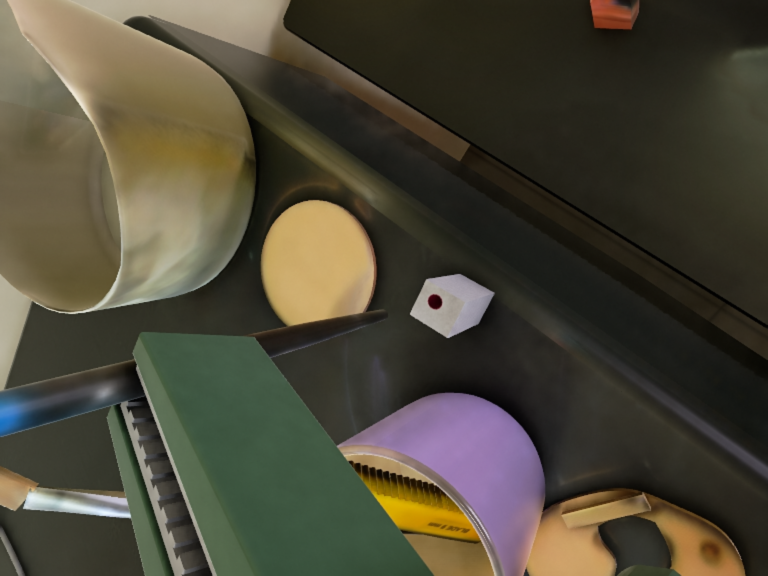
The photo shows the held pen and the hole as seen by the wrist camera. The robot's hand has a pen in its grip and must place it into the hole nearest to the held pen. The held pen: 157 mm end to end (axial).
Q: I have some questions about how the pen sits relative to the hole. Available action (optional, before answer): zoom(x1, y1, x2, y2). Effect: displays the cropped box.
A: zoom(330, 240, 490, 400)
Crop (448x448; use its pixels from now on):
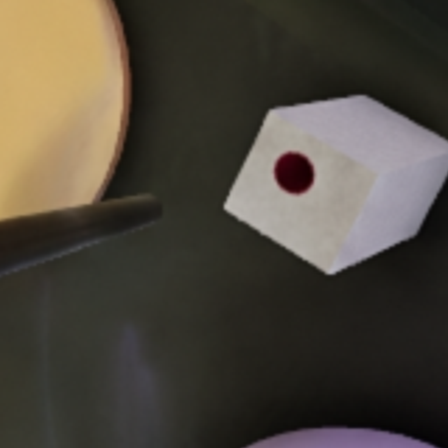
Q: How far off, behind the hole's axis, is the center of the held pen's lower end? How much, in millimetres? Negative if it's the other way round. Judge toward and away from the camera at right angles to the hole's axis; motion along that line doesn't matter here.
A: 6
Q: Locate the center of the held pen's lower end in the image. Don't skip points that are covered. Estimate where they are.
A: (152, 207)
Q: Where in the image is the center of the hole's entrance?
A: (294, 173)
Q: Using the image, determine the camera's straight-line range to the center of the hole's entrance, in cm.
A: 20.6 cm
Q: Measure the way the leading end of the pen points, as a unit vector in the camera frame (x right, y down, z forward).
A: [0.47, -0.07, 0.88]
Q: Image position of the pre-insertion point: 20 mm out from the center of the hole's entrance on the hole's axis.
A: (239, 188)
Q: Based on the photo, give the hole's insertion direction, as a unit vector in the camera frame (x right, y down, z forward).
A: [0.47, -0.08, 0.88]
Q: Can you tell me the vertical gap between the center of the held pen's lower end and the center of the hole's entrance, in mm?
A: 34
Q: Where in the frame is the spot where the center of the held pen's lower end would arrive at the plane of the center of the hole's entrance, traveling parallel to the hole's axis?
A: (256, 180)
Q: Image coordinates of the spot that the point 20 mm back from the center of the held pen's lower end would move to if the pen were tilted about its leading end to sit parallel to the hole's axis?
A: (73, 228)
